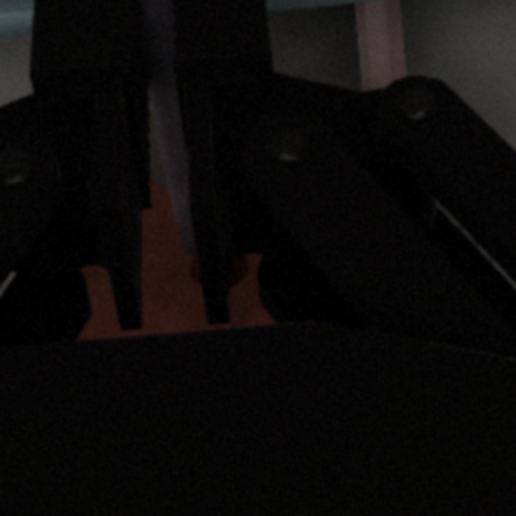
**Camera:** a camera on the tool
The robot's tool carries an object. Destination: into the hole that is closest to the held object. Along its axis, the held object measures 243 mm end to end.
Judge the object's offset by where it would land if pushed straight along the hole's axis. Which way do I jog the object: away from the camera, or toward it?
toward

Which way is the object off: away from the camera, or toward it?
away
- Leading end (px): (197, 248)
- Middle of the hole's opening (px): (219, 267)
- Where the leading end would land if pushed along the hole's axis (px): (199, 257)
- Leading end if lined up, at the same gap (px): (217, 257)
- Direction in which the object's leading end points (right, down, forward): [0.09, 0.64, 0.76]

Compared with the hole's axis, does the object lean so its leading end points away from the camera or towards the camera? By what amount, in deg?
Away, 12°

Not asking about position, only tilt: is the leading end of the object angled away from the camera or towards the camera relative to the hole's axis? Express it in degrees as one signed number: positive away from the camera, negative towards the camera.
12
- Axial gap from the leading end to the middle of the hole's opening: 2 mm
